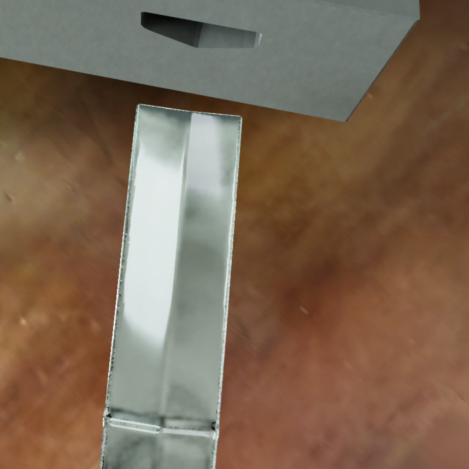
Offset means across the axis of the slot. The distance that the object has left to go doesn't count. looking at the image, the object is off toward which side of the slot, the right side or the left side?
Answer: the right side
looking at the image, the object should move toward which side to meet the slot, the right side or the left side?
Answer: the left side
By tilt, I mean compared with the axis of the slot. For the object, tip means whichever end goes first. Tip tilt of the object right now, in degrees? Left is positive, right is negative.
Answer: +5°
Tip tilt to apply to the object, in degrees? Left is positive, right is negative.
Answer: -5°
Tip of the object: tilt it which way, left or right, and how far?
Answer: 5° to the right
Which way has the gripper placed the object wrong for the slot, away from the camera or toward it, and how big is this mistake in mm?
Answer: Away from the camera, 2.7 mm.
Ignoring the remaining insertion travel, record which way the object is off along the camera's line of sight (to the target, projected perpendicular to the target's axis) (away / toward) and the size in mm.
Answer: Away, 2.7 mm
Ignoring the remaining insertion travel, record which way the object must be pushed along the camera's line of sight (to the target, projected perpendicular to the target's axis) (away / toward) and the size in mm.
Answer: Toward, 2.7 mm
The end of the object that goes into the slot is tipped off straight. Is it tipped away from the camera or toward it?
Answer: away
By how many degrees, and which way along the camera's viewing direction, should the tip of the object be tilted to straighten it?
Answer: 10° toward the camera
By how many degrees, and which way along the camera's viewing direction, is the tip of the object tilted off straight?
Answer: 10° away from the camera
